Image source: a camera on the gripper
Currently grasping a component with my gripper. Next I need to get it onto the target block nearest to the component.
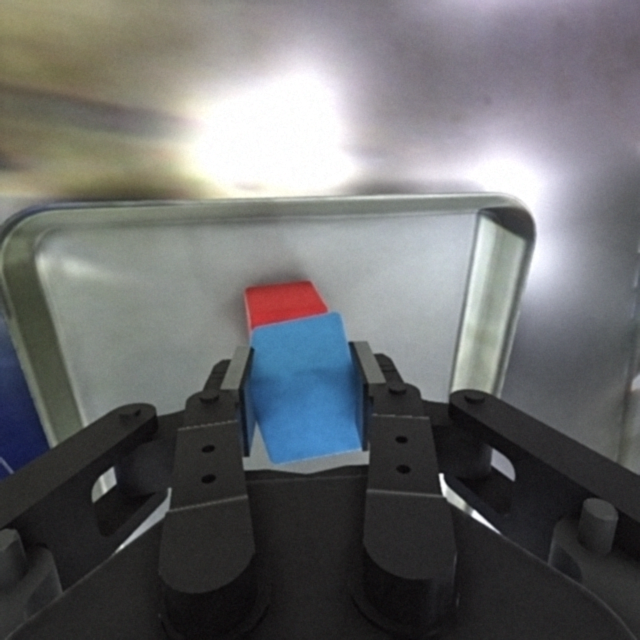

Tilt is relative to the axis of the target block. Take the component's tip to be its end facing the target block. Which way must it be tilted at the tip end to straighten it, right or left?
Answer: left
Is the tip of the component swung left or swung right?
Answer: It's swung right.
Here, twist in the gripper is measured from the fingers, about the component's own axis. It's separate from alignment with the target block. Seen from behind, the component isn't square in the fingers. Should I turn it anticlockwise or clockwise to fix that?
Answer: clockwise
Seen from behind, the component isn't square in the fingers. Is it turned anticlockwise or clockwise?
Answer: anticlockwise
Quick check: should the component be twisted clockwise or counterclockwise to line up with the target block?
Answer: clockwise
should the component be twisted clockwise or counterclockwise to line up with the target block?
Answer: clockwise
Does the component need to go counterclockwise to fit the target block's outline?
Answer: No
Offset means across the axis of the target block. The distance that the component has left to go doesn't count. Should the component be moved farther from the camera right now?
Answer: Yes
